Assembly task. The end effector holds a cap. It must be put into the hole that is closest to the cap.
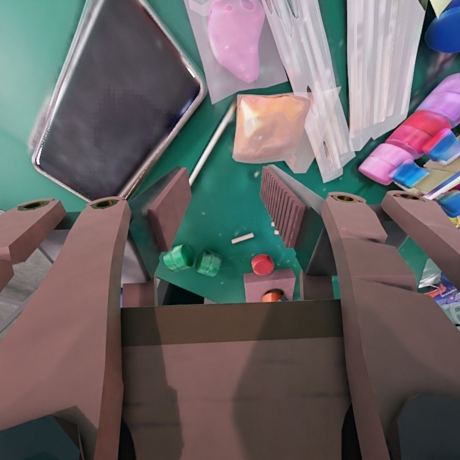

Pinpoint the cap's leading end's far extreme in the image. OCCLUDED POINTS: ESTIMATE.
[273, 302]

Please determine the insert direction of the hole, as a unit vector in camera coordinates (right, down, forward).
[-0.04, -0.57, 0.82]

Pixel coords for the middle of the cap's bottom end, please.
[272, 297]

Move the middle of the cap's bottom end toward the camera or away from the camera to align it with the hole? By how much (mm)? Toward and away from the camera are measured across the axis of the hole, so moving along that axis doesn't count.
Hard to tell from this view: somewhere between 4.0 mm toward and 8.0 mm away. I'd look again from closer, or from another side.

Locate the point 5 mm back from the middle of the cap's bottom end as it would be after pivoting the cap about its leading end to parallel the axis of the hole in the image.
[272, 300]

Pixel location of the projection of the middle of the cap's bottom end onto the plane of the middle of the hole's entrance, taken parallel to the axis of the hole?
[271, 296]

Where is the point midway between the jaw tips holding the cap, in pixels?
[271, 303]

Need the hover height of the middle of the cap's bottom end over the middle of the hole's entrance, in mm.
2.9

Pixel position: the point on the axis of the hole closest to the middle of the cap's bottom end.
[274, 296]

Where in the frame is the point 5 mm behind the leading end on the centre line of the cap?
[272, 300]

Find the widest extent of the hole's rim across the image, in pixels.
20

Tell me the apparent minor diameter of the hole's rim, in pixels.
12
